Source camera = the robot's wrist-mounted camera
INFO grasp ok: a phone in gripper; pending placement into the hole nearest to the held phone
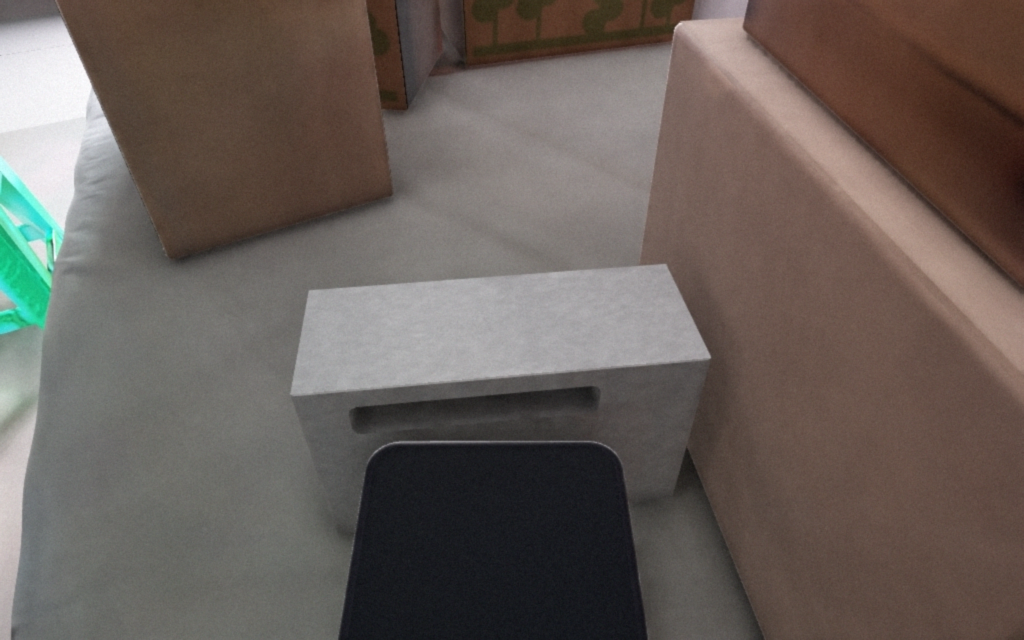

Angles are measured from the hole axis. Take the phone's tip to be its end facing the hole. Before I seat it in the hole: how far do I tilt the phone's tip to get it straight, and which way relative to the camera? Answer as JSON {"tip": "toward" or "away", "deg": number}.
{"tip": "away", "deg": 4}

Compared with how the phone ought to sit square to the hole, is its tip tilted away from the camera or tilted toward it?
Toward it

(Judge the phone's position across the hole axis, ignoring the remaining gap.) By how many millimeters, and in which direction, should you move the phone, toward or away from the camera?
4.2 mm toward the camera

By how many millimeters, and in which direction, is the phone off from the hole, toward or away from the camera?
4.2 mm away from the camera

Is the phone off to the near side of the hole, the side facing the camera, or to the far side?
far

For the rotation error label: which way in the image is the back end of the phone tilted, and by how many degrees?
Left, 6°

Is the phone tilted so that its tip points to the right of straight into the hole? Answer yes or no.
yes

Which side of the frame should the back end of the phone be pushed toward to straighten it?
Right

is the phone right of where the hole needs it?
yes
